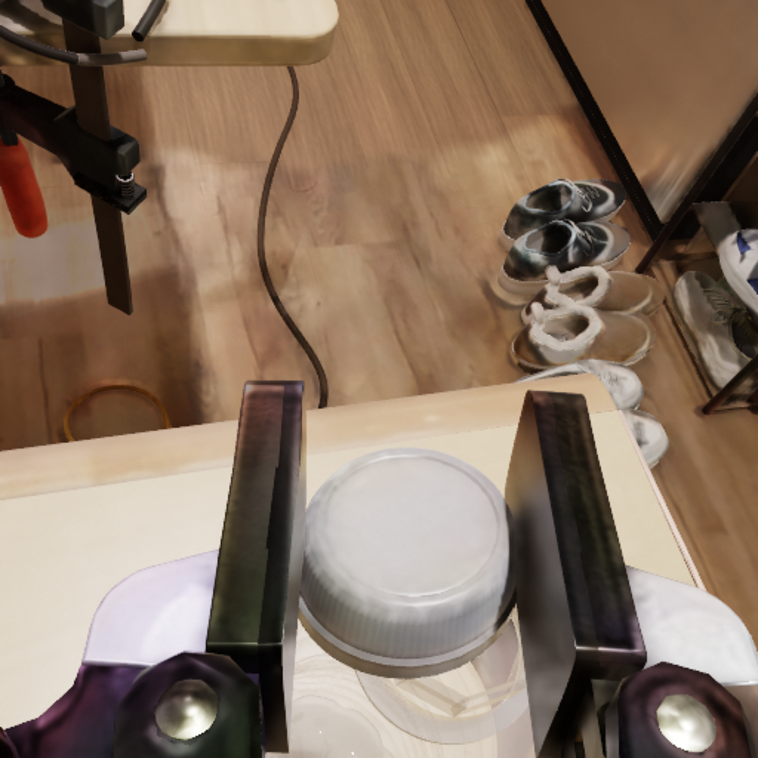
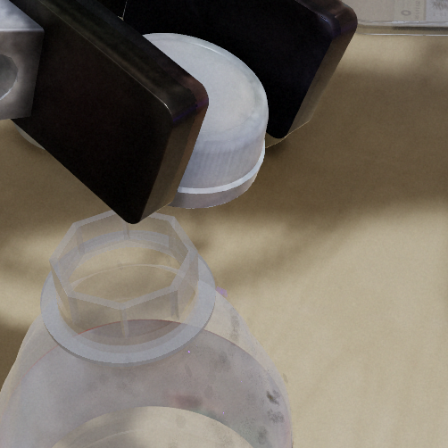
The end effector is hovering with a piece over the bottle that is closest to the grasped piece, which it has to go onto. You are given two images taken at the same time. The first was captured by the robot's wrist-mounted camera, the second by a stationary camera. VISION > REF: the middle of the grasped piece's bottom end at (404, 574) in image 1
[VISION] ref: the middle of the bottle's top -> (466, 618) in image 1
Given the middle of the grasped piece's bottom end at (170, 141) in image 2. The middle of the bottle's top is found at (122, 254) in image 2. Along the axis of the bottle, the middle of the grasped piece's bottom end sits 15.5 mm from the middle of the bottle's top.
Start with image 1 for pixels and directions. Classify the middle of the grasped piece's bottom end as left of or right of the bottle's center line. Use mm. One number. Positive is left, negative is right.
13
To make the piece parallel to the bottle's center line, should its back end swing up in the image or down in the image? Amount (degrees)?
down, 13.6°
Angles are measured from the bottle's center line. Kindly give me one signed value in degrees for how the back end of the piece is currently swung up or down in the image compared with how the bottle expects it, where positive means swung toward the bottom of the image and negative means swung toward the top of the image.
-13.6°
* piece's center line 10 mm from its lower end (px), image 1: (409, 528)
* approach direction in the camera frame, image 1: [-0.19, 0.53, 0.83]
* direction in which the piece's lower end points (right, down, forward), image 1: [-0.05, 0.72, 0.69]
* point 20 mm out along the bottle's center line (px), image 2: (111, 157)
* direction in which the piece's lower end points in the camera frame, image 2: [-0.18, 0.59, 0.79]
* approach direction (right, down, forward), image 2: [0.09, 0.64, 0.76]
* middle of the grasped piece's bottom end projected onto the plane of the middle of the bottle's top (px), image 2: (174, 214)
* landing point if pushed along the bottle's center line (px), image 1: (381, 610)
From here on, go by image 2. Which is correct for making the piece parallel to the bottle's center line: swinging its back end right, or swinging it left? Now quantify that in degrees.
left, 15.5°
